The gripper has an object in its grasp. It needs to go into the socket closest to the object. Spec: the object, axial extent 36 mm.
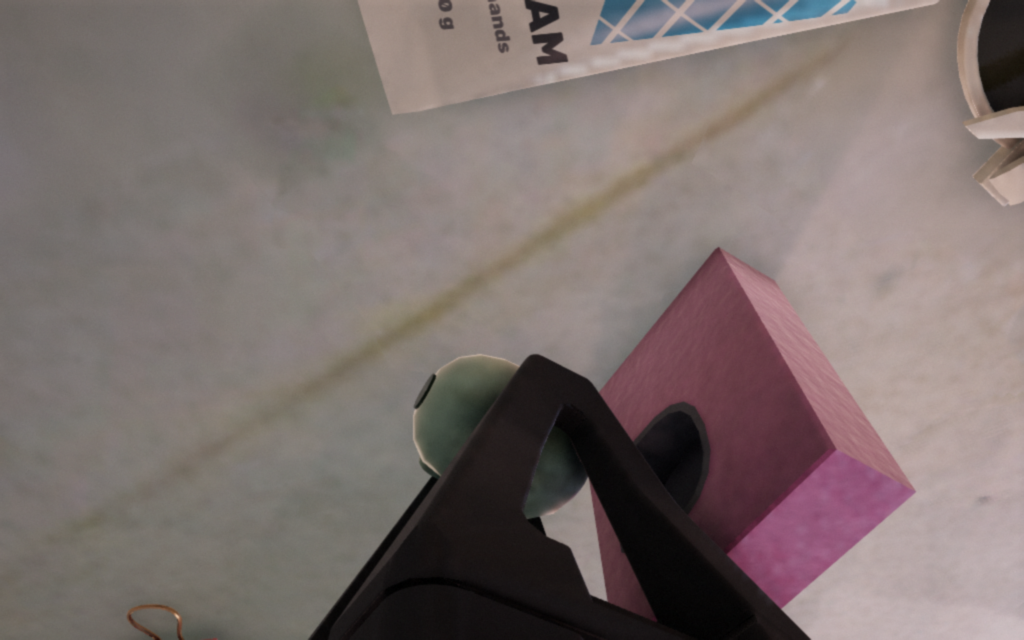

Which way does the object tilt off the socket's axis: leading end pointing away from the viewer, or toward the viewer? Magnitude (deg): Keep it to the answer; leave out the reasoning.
6° toward
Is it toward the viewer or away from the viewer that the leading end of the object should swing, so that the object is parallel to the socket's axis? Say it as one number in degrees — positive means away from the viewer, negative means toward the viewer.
6
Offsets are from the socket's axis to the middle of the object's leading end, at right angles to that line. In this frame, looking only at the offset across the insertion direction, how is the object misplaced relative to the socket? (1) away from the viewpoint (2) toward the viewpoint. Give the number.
1
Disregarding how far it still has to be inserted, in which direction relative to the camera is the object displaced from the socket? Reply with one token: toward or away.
away
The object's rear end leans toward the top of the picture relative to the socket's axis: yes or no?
yes
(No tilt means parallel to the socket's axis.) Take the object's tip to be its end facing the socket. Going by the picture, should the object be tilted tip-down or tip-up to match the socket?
tip-up
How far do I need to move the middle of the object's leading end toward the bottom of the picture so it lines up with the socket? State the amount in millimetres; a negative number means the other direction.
-7
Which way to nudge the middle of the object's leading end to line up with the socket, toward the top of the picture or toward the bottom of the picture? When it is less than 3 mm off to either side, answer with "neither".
up
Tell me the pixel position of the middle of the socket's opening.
[656, 476]
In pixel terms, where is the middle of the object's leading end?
[580, 479]
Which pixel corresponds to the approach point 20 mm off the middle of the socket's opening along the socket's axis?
[575, 438]
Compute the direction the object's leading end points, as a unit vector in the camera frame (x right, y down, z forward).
[0.85, 0.51, 0.16]
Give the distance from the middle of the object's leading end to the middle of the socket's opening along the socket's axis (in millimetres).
15
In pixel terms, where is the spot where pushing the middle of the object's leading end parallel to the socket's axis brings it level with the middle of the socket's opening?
[641, 507]
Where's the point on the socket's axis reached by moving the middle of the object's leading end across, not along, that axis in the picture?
[596, 447]
